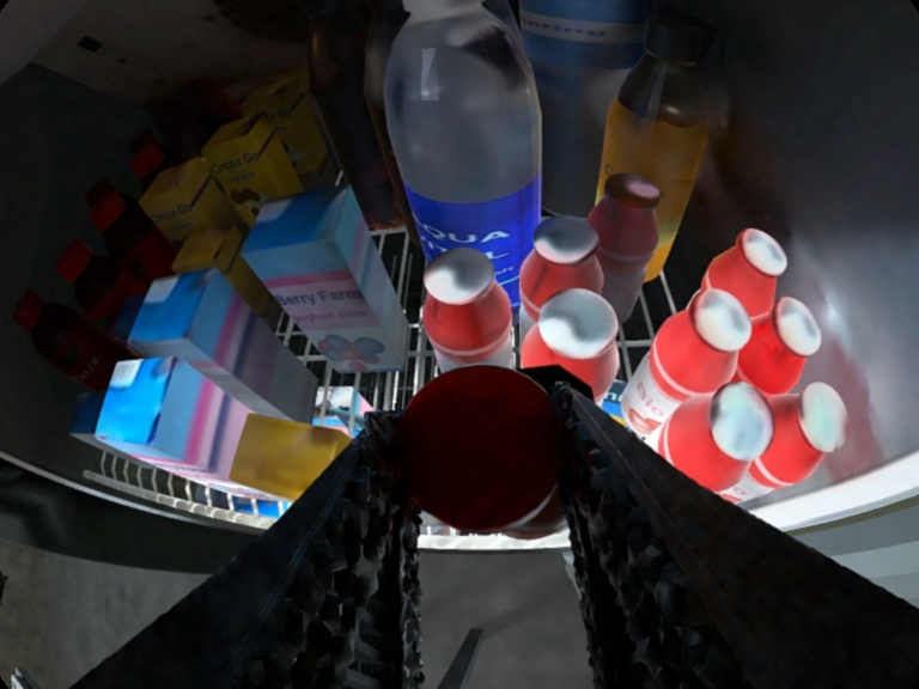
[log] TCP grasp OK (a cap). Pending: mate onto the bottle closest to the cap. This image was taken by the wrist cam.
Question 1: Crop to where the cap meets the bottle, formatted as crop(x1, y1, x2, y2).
crop(250, 230, 610, 590)
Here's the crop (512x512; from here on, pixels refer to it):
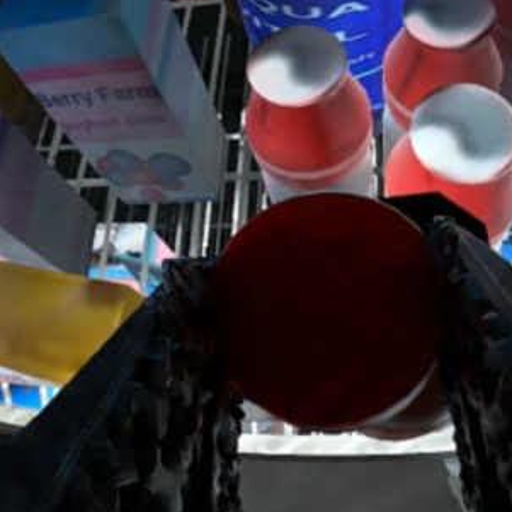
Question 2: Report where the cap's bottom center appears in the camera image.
[334, 325]
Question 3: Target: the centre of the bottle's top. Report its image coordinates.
[418, 259]
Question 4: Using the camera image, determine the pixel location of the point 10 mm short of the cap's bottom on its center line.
[328, 312]
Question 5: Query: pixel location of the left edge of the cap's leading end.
[228, 320]
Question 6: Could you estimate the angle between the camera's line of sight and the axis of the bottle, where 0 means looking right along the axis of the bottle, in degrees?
20
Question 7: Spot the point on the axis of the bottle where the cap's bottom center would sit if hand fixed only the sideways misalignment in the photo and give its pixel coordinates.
[420, 250]
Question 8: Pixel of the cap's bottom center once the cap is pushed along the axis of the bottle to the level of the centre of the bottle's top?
[335, 331]
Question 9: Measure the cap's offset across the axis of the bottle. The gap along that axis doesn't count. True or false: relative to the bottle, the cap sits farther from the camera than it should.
False
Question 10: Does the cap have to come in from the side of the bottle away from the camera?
No
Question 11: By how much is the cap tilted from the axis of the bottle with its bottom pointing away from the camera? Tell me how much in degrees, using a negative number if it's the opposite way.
3
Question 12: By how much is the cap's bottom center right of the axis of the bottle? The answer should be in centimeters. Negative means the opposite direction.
-1.23
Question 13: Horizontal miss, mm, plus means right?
-12.3 mm
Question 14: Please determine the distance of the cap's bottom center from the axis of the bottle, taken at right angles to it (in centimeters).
1.69
